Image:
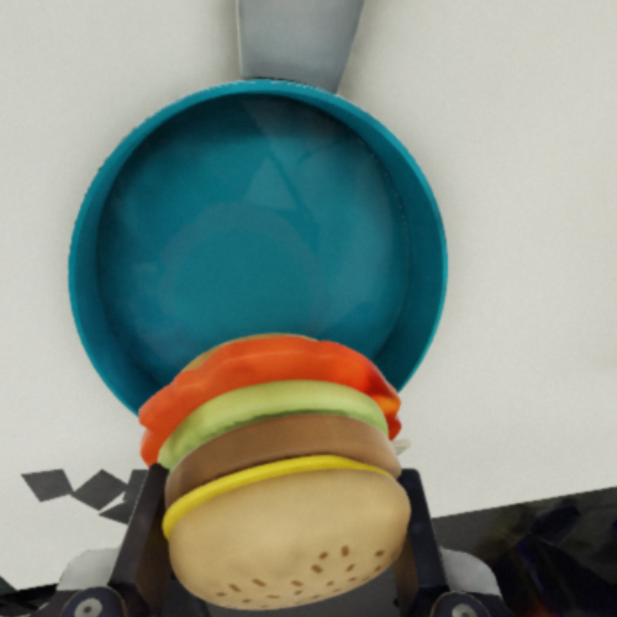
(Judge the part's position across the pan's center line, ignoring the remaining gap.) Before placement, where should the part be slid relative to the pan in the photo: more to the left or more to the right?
It should be slid more to the right.
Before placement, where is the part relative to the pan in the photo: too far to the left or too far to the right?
It's too far to the left.
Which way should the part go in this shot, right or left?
It should go right.
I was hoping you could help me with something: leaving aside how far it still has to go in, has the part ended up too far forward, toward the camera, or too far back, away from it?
back
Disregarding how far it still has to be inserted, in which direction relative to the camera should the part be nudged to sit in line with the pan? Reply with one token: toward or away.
toward
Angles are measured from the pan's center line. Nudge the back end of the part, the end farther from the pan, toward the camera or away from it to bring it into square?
Toward the camera
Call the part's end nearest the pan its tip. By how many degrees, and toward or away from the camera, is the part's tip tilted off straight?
14 degrees, toward the camera.
